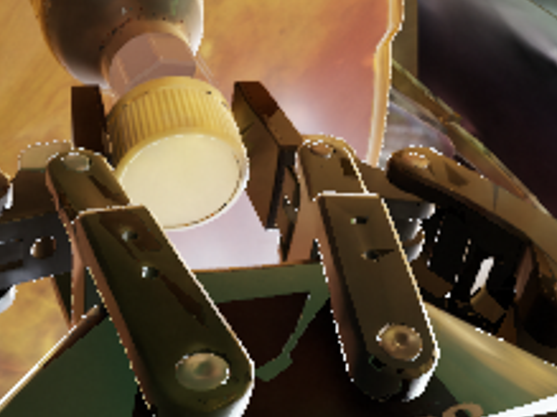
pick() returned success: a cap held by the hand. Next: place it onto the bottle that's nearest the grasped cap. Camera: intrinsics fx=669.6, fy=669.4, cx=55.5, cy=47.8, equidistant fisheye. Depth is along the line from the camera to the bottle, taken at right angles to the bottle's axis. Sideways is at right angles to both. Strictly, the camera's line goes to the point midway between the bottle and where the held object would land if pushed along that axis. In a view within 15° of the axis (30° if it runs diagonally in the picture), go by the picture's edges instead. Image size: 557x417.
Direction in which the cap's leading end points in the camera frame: [-0.02, -0.51, 0.86]
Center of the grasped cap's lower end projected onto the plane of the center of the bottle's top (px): (158, 113)
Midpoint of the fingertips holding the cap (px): (163, 118)
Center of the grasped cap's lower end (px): (167, 132)
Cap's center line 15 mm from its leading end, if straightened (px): (184, 168)
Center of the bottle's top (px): (170, 104)
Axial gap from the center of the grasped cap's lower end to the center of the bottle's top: 9.0 mm
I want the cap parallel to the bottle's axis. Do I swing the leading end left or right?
Left
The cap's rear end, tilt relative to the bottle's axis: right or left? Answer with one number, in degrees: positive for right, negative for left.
-7
